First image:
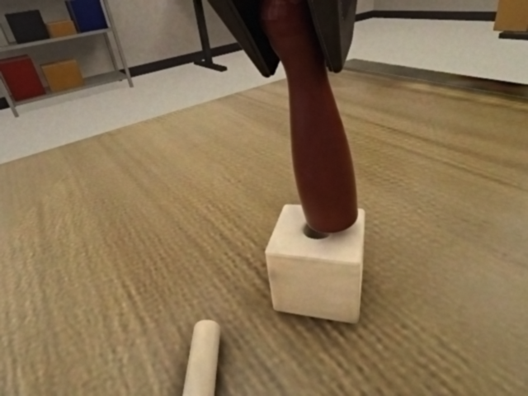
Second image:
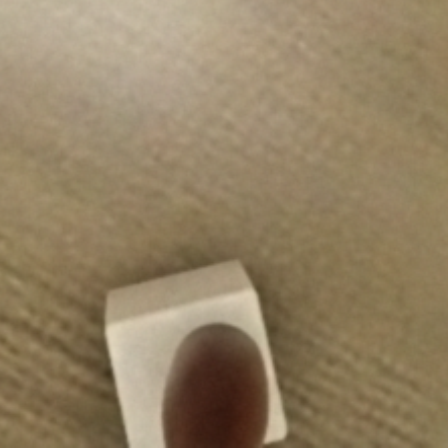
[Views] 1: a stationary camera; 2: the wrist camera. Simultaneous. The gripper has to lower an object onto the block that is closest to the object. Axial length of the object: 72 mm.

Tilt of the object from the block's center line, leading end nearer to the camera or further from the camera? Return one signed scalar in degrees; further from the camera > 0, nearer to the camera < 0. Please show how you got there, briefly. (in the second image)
Leading end at (218, 367)
30 mm back along its center line: (218, 435)
If it were straight, that would be at (235, 425)
The difference has a component of 5.6 px further from the camera
At about 6.38 px/mm, that's 5.6 / 6.38 = 0.9 mm
Its tail end leans asin(0.9 / 30) = 2° that way, so its leading end points nearer to the camera
Final answer: -2
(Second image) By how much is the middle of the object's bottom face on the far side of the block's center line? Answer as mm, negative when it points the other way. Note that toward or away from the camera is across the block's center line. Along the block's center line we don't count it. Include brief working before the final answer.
The second image: leading end at (218, 367), block at (196, 382)
The first image: leading end at (331, 217), block at (317, 228)
Let g be the gap along the axis, d the offset away from the second image's camera, and s the offset to the right in the second image
s ≈ 4.6 mm
In the second image it looks -1.6 mm out along the axis: 0.31 g + 0.95 d - 0.03 s = -1.6
In the first image it looks 3.5 mm out along the axis: 0.79 g - 0.6 d - 0.09 s = 3.5
Solving: g = 3.0 mm, d = -2.5 mm
Final answer: -2.5
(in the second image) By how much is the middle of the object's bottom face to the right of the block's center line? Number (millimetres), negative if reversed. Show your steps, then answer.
Leading end at (218, 367), block at (196, 382)
Gap along the axis ≈ 3.0 mm
Pushed straight on, it lands at (216, 362)
Its miss has a component of 24.3 px to the right
Scale that way ≈ 5.26 px/mm
Offset = 24.3 / 5.26 = 4.6 mm
Final answer: 4.6
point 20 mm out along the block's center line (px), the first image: (315, 177)
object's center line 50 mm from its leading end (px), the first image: (309, 67)
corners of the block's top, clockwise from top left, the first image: (284, 202), (365, 207), (360, 262), (263, 252)
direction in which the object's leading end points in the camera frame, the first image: [0.22, 0.82, 0.53]
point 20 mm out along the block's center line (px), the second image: (204, 419)
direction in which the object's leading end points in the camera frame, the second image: [0.03, 0.01, 1.00]
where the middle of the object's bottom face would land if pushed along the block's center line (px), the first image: (331, 225)
